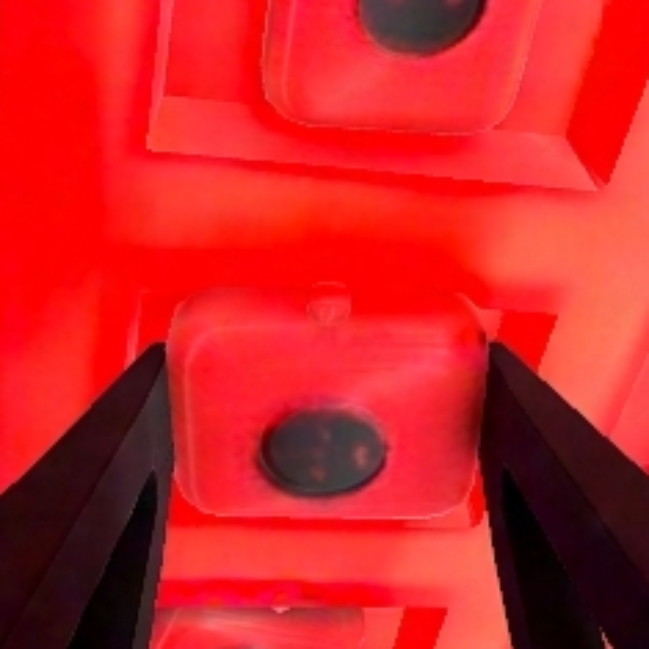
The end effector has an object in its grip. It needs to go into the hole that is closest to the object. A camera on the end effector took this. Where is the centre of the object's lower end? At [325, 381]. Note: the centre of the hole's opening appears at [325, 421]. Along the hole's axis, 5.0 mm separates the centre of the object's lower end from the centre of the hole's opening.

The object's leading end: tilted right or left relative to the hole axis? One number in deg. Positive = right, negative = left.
5
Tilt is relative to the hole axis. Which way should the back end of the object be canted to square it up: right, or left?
It should be canted right.
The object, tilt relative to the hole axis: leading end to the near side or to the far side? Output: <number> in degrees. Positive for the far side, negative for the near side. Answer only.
3
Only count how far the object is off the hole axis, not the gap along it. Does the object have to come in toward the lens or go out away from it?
out
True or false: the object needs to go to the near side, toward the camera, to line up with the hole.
False
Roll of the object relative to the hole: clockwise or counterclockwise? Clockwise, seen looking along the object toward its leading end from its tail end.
Counterclockwise
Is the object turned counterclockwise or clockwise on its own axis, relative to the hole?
Counterclockwise
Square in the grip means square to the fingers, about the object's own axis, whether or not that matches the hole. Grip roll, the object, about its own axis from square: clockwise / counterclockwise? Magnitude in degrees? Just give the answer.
1° clockwise
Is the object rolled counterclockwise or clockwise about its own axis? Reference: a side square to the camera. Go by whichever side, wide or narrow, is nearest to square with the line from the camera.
Clockwise
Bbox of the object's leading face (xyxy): [169, 279, 485, 471]
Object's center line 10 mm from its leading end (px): [326, 443]
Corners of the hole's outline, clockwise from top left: [131, 285], [560, 312], [477, 528], [108, 522]
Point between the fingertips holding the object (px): [326, 378]
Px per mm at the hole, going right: 6.6
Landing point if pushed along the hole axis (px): [321, 352]
